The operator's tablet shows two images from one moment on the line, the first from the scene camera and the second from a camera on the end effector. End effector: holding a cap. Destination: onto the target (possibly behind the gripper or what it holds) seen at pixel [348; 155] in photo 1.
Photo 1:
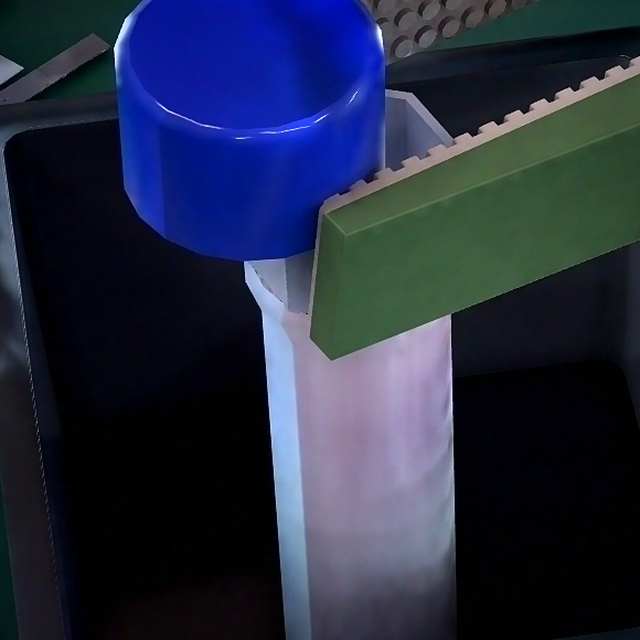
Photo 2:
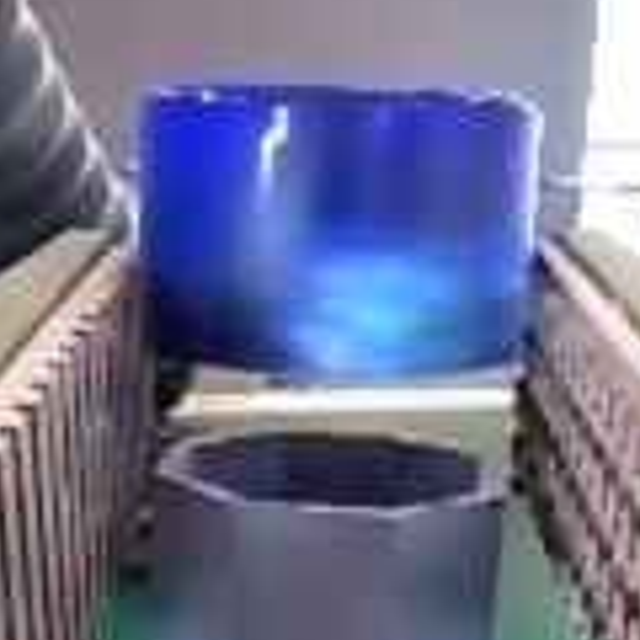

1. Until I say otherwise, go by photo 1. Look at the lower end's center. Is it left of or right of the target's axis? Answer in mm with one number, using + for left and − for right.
12.6

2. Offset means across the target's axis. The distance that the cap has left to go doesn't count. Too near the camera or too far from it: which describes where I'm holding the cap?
Too near the camera.

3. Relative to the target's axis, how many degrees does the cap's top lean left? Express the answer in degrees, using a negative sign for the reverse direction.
-1
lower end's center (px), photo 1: (253, 165)
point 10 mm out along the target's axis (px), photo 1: (346, 101)
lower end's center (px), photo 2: (329, 341)
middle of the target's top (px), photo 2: (331, 466)
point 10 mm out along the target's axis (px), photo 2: (338, 341)
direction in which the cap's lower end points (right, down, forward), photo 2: [-0.03, 0.97, 0.26]
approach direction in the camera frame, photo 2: [-0.04, 0.97, 0.24]
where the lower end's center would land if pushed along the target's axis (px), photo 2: (325, 426)
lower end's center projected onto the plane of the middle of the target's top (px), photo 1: (256, 207)

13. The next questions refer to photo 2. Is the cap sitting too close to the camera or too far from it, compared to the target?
Too far

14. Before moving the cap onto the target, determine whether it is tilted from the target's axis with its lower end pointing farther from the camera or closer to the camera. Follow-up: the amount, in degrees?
1 deg farther
